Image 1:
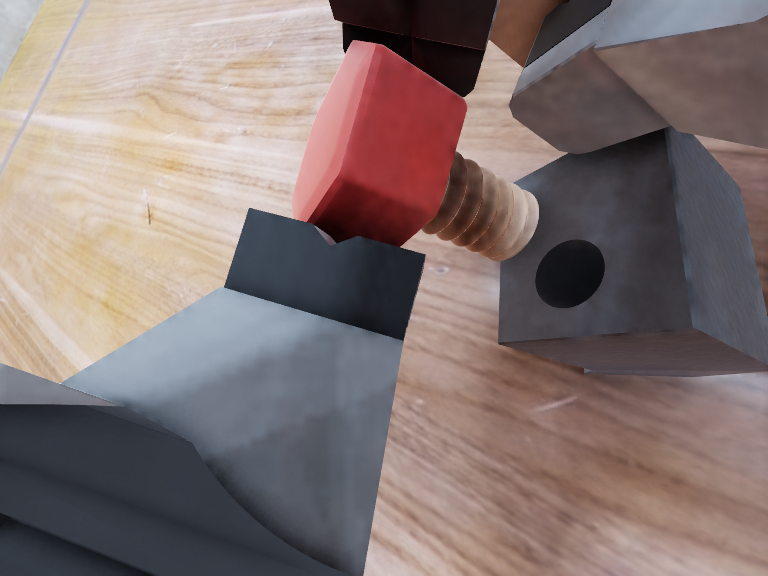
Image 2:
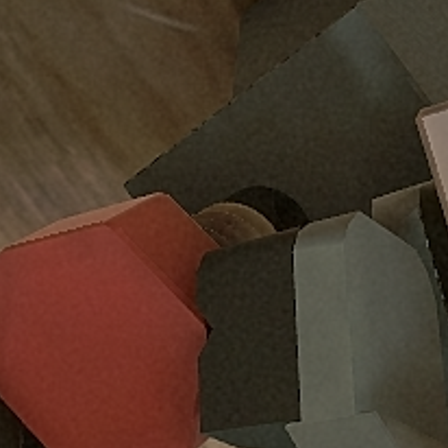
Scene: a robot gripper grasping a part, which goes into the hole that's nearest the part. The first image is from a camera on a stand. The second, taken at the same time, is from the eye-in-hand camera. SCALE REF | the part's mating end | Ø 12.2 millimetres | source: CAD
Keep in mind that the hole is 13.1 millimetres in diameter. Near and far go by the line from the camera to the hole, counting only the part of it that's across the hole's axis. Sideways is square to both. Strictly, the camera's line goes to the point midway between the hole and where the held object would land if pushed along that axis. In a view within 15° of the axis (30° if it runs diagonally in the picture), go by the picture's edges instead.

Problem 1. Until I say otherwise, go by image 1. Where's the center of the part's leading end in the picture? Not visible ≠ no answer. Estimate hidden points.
(510, 227)
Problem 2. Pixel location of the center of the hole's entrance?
(567, 273)
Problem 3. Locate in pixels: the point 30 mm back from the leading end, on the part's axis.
(349, 150)
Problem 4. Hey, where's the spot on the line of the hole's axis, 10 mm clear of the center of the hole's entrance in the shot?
(531, 256)
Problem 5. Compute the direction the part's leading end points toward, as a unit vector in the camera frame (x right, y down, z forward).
[0.85, 0.25, 0.46]
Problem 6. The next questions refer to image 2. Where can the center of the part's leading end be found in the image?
(236, 253)
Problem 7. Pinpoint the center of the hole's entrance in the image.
(263, 238)
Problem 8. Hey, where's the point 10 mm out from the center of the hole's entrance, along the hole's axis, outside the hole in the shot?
(231, 262)
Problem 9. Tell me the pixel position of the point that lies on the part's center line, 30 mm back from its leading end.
(106, 341)
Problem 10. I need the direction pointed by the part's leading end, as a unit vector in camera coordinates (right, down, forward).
[0.52, -0.23, 0.82]
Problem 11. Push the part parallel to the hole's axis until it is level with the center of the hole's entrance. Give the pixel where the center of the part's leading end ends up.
(284, 219)
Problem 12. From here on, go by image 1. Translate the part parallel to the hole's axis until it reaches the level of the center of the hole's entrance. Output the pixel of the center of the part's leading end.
(563, 255)
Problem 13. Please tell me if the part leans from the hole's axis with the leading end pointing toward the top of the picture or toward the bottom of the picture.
up
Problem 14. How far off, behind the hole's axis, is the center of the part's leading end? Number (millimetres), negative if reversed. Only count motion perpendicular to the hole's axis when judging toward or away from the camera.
+2.8
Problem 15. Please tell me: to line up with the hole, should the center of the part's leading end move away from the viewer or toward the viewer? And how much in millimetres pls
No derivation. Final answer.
toward, 2.8 mm
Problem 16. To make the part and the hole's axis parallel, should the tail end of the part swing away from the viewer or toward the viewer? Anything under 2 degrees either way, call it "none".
none
